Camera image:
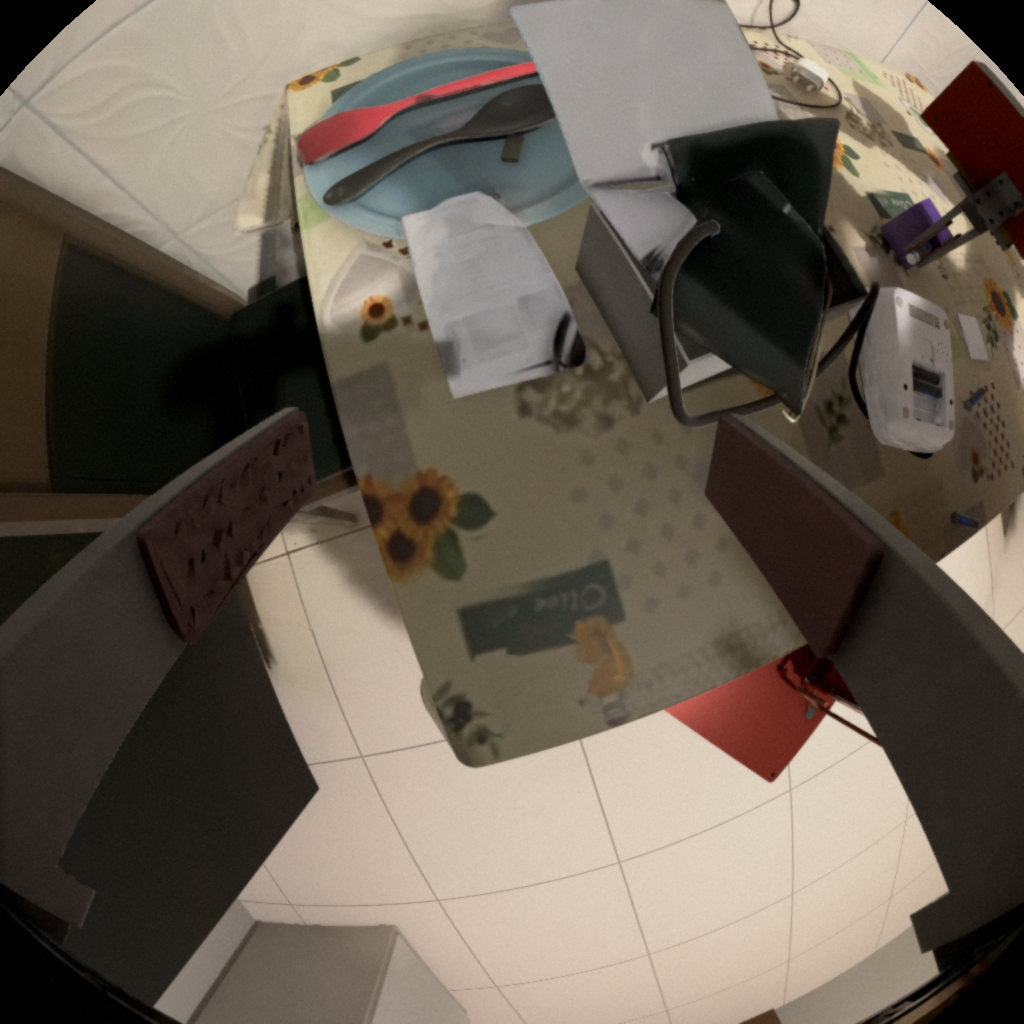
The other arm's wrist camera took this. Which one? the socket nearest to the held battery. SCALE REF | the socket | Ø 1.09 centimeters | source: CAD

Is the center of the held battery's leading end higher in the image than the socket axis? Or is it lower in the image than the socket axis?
Lower
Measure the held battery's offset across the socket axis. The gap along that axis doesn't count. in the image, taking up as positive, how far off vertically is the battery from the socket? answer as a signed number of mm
-4.4 mm
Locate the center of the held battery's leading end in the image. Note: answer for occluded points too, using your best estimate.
x=927, y=246
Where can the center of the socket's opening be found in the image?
x=930, y=242
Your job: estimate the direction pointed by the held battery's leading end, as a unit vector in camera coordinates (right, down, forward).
[0.82, -0.57, -0.02]
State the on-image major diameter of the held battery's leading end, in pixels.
11
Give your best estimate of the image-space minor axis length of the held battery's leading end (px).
8
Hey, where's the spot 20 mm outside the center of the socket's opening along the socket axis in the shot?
x=923, y=247
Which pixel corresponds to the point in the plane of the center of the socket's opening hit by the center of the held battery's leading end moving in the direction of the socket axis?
x=928, y=245
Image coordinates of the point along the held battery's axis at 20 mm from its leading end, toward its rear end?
x=920, y=251
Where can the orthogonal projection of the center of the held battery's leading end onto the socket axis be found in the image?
x=929, y=242
